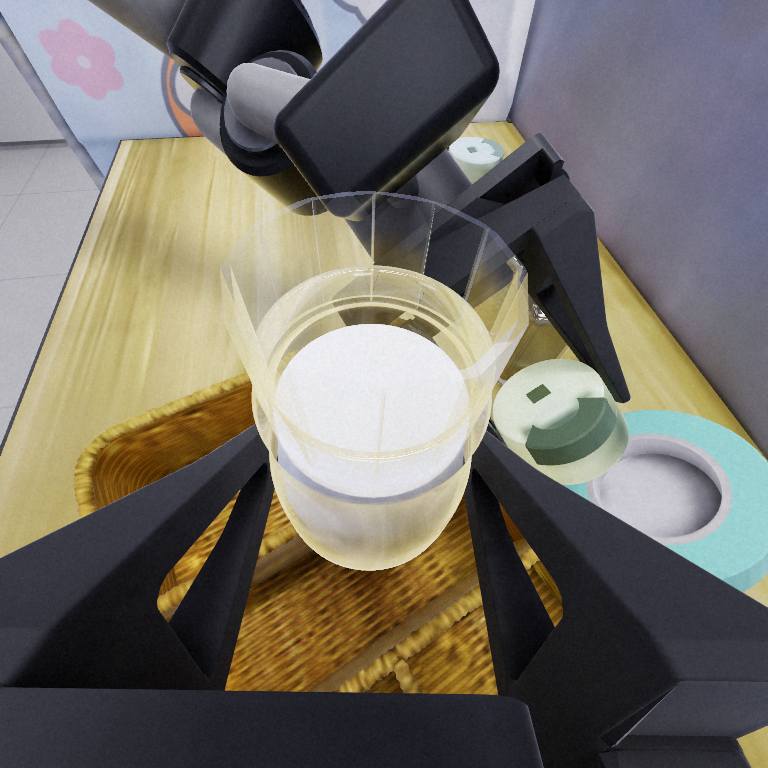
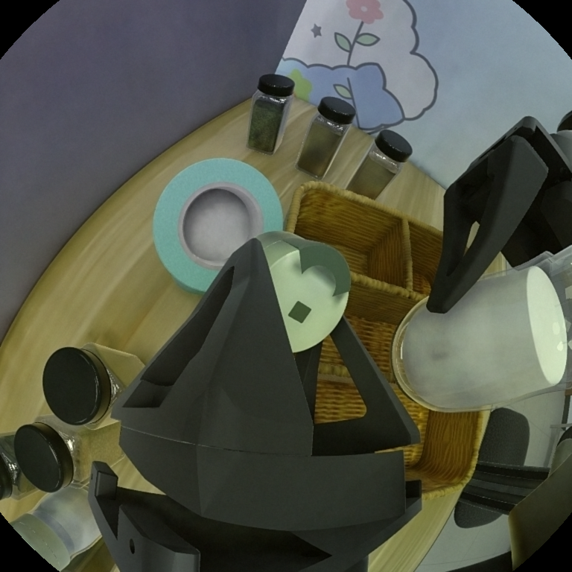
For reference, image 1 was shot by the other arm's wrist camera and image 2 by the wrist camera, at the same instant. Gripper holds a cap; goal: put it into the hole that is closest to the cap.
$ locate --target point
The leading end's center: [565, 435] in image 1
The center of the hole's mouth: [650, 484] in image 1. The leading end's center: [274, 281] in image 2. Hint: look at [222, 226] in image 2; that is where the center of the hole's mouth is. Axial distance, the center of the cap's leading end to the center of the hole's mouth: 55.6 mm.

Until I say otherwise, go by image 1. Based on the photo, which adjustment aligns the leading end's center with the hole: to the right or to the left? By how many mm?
right, 24.0 mm
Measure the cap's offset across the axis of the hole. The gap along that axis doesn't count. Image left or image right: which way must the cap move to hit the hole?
Image right
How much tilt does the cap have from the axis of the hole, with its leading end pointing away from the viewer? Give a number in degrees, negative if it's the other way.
-4
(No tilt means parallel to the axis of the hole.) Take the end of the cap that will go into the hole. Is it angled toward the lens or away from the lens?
Toward the lens
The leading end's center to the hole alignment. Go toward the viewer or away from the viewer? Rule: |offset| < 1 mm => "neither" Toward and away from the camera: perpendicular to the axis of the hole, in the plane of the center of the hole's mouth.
toward
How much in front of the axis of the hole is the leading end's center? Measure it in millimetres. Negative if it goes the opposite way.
-6.7
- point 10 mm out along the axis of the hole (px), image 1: [647, 475]
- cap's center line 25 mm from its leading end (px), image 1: [545, 404]
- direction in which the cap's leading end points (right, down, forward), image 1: [0.59, 0.62, 0.52]
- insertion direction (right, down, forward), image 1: [0.59, 0.58, 0.56]
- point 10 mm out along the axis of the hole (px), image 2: [226, 227]
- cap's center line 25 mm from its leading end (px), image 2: [300, 300]
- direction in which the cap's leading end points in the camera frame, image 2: [-0.45, -0.33, 0.83]
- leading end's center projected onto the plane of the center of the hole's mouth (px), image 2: [237, 259]
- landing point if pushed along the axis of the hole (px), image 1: [595, 485]
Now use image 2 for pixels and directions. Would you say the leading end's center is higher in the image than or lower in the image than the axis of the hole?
lower
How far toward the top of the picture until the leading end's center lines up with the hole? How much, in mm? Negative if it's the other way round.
15.7
